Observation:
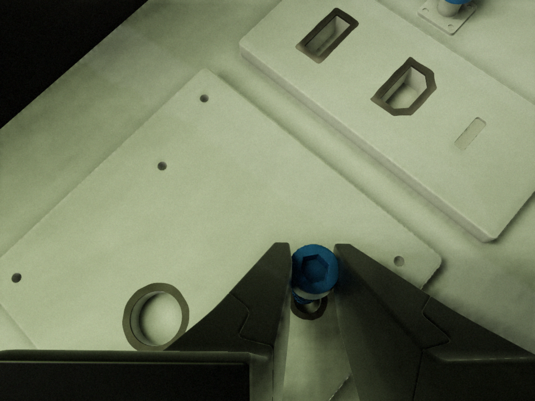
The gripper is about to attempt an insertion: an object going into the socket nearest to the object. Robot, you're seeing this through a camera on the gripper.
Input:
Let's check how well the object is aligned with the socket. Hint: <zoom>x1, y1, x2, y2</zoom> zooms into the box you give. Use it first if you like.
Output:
<zoom>250, 240, 350, 340</zoom>
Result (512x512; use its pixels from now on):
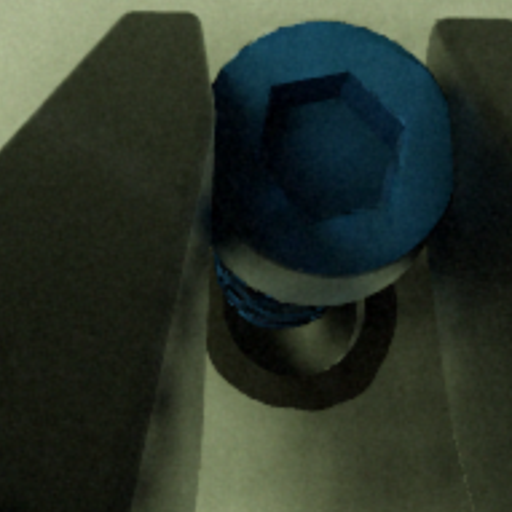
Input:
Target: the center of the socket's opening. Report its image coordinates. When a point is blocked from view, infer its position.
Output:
[294, 302]
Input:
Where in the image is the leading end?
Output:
[279, 260]
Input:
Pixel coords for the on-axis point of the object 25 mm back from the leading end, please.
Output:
[322, 159]
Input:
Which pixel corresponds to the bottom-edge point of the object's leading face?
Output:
[282, 329]
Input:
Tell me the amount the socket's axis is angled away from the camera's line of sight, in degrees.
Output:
3 degrees
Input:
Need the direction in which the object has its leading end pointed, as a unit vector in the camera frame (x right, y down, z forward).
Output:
[0.00, 0.41, 0.91]
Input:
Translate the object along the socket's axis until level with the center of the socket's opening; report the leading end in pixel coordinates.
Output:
[278, 262]
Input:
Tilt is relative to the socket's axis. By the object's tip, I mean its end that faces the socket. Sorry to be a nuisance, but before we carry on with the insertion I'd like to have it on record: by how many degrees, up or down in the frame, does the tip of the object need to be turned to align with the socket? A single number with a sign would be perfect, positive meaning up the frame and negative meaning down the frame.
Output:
+8°
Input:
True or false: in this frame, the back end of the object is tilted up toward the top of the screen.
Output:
True
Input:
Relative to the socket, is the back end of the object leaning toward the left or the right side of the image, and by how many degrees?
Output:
Toward the right side, 4 degrees
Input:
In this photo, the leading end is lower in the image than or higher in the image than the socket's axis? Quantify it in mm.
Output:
higher, 2 mm
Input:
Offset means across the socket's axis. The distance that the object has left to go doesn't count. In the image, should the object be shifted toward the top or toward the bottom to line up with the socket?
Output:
Toward the bottom
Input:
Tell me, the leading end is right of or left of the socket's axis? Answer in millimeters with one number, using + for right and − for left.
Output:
-1
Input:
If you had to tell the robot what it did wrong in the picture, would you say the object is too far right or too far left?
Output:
I'd say it's too far left.
